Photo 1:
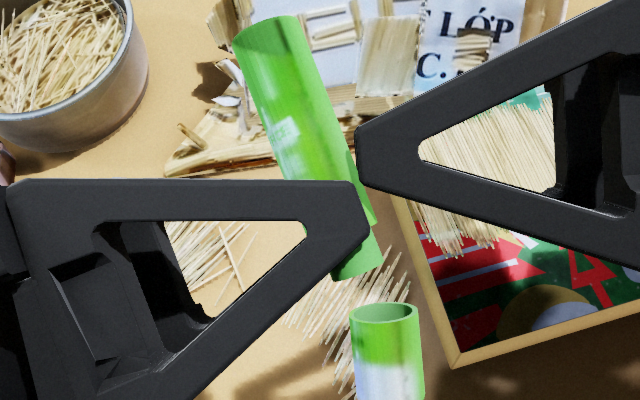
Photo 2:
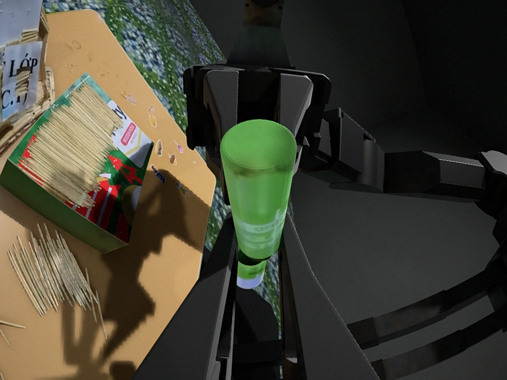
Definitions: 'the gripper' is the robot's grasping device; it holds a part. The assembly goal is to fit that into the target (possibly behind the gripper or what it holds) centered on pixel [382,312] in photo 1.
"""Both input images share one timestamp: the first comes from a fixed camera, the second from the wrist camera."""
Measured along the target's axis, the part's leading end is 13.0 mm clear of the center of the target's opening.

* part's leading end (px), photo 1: [358, 271]
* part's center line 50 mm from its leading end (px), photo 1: [289, 95]
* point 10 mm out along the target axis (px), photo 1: [379, 276]
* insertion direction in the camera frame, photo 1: [0.11, 0.99, 0.11]
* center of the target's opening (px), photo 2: [250, 253]
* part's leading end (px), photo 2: [259, 247]
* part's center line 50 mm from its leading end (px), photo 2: [258, 186]
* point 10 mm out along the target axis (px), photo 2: [251, 241]
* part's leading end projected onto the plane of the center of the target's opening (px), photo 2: [257, 262]
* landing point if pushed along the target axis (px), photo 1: [363, 318]
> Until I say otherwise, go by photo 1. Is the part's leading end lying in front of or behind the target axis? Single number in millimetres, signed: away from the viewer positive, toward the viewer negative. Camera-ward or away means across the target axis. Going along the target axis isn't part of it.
-3.8
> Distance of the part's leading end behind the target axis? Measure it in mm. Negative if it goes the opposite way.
-3.8
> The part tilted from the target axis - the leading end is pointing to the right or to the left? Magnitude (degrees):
right, 16°
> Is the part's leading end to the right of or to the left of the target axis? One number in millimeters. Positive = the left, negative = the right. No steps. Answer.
+5.4
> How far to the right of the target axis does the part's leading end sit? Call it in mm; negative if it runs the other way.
-5.4
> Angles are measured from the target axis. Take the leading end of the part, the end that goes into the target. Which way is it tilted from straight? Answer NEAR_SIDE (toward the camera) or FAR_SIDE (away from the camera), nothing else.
NEAR_SIDE
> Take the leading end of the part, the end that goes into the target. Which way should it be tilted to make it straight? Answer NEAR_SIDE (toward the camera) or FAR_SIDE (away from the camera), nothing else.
FAR_SIDE
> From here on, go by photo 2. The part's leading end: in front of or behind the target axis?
in front
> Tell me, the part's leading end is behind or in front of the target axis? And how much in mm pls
in front, 5.1 mm
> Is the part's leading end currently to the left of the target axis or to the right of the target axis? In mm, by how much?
right, 4.2 mm
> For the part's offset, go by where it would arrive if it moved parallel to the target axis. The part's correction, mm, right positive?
-4.2 mm
